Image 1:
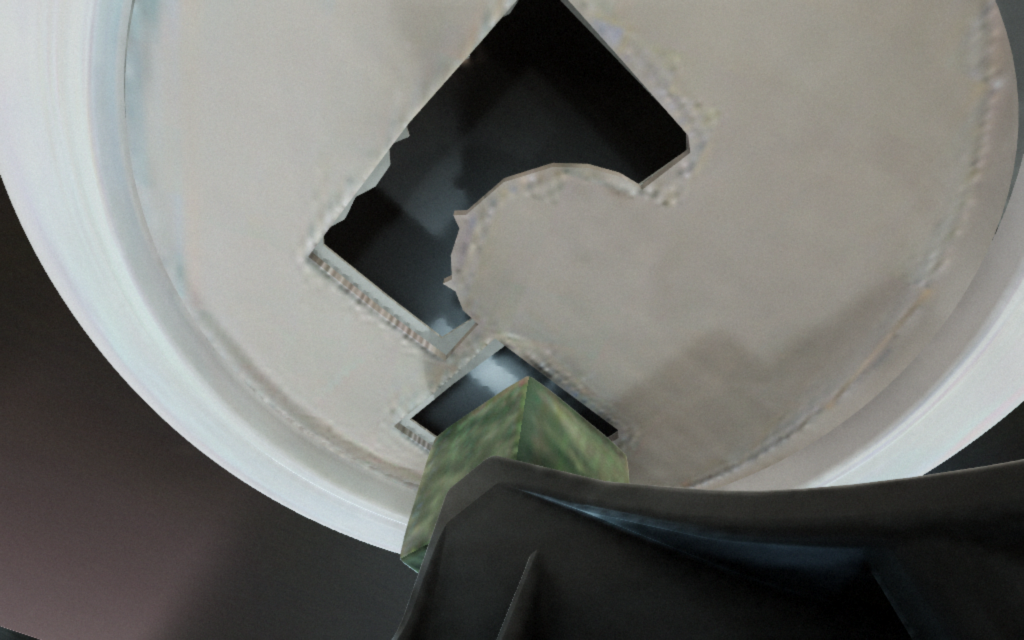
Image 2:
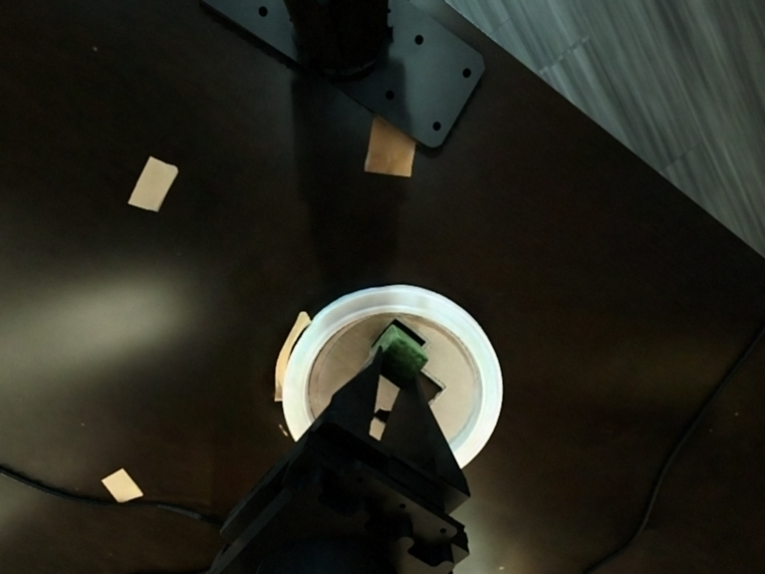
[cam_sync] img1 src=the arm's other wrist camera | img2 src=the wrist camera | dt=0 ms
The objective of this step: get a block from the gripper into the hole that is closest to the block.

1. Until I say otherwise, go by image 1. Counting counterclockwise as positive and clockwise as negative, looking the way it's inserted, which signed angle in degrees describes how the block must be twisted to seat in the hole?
2°
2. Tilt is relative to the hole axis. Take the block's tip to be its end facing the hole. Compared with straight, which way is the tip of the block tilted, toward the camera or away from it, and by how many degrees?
Toward the camera, 2°
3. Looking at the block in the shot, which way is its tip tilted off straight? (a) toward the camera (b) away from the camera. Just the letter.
a
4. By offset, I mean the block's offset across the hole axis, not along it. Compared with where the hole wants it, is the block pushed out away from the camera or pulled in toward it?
Pulled in
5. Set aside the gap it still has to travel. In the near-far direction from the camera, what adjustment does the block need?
Move it farther from the camera.
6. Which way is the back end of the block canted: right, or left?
It's canted left.
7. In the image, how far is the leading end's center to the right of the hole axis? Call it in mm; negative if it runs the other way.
5
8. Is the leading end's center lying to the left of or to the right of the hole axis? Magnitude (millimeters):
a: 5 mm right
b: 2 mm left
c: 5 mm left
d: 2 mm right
a
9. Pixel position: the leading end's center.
[529, 444]
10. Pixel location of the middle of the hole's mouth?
[506, 431]
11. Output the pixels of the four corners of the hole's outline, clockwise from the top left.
[391, 428], [496, 338], [624, 434], [515, 505]
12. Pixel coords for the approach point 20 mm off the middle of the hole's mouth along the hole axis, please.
[500, 508]
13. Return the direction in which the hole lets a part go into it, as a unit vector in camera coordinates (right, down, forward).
[0.05, -0.57, 0.82]
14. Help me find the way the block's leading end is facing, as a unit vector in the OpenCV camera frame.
[0.12, -0.60, 0.79]
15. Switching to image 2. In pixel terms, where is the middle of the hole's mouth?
[400, 344]
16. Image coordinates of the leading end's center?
[394, 348]
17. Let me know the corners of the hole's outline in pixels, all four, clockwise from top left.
[395, 315], [431, 341], [405, 372], [369, 347]
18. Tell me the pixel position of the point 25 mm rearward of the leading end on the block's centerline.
[399, 361]
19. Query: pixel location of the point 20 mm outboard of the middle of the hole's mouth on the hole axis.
[402, 355]
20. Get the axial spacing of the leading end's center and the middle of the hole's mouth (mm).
4 mm
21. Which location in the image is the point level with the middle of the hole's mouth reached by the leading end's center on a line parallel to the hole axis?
[394, 345]
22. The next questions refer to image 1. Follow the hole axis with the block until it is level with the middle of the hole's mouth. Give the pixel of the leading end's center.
[530, 429]
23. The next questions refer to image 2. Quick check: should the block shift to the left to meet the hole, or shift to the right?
It should shift to the right.
